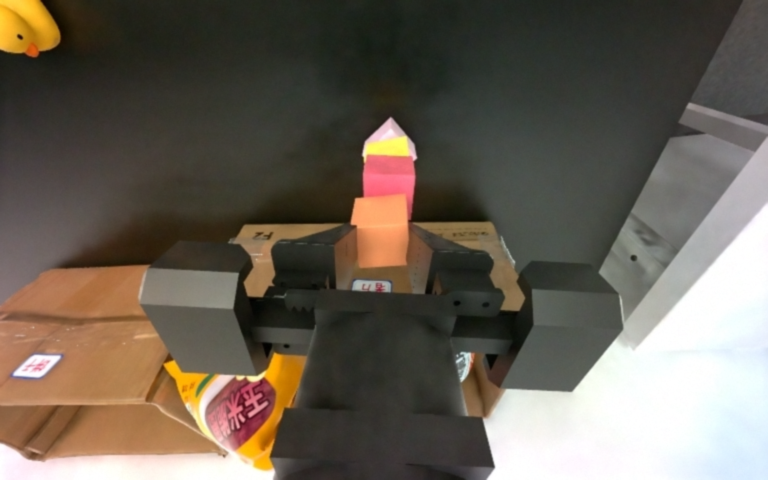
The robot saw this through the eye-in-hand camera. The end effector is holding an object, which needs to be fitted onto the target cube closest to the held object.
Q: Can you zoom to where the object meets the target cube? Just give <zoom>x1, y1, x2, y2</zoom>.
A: <zoom>330, 150, 450, 270</zoom>
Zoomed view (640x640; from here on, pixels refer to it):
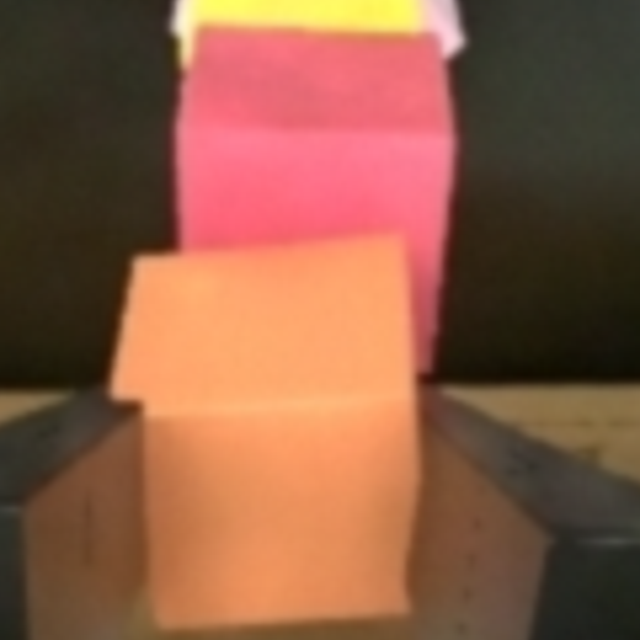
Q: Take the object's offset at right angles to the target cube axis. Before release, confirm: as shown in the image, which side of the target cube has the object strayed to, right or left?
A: Left
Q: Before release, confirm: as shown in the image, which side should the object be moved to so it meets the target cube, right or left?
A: Right
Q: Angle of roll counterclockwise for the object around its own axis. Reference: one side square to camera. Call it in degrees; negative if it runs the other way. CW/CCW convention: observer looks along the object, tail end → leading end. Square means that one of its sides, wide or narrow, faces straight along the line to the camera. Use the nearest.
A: 9
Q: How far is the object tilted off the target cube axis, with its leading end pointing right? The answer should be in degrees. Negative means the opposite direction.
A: 0
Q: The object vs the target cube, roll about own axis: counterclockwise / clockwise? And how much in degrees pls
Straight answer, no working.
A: 9° counterclockwise
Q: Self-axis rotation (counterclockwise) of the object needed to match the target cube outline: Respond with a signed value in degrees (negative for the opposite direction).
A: -9
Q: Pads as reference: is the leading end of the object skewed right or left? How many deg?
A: 0°
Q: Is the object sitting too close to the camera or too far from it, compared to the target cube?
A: Too far
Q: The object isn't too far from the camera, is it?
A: Yes, it is.
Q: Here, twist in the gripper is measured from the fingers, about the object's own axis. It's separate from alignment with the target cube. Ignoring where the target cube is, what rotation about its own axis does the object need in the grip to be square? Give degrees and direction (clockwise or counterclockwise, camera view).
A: 10° clockwise
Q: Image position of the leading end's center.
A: (285, 351)
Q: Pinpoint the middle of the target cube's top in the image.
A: (311, 260)
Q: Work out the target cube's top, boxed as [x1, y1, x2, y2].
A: [175, 126, 459, 378]
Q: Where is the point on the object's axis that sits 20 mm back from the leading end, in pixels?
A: (280, 443)
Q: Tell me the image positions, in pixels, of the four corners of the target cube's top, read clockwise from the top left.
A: (175, 126), (459, 137), (431, 378), (180, 369)
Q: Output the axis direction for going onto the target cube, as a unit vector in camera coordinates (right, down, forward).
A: [0.02, -0.63, 0.77]
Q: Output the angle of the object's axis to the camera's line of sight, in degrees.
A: 35
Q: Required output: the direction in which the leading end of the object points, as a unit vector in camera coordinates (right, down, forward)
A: [0.03, -0.65, 0.76]
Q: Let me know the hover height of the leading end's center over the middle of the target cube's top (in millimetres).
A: 2.1
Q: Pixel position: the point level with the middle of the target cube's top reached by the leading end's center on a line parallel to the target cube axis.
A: (285, 342)
